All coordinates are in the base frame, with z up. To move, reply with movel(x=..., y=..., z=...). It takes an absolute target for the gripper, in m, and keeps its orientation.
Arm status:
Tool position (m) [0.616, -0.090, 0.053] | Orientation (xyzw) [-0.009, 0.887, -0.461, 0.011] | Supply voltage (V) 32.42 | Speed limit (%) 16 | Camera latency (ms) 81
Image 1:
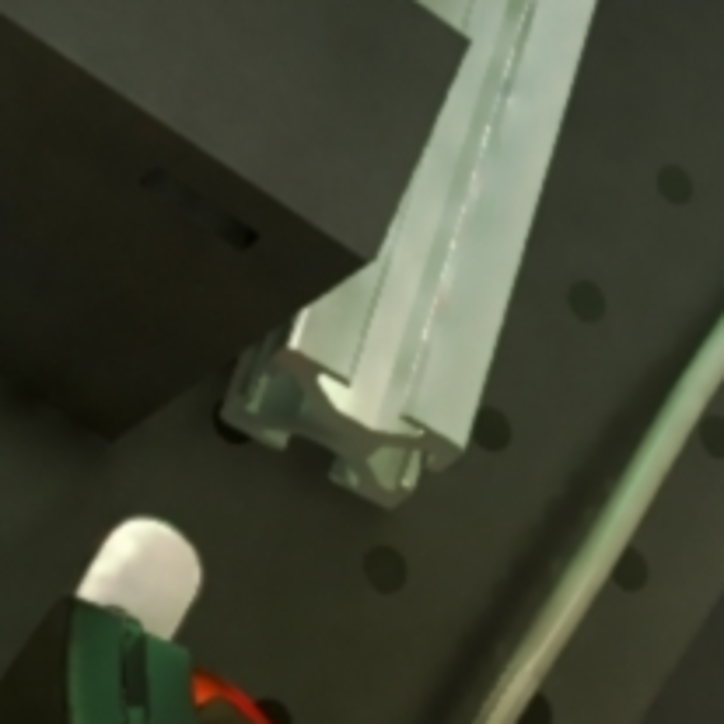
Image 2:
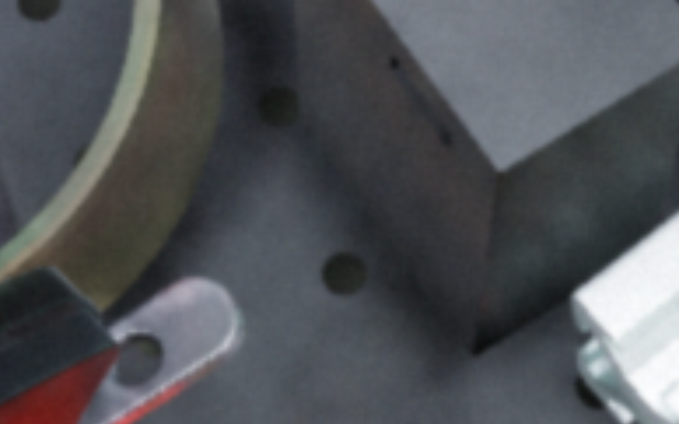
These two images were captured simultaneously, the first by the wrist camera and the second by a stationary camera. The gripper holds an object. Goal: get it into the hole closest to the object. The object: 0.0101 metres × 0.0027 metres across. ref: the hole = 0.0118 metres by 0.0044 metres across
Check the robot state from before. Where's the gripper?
[0.616, -0.090, 0.053]
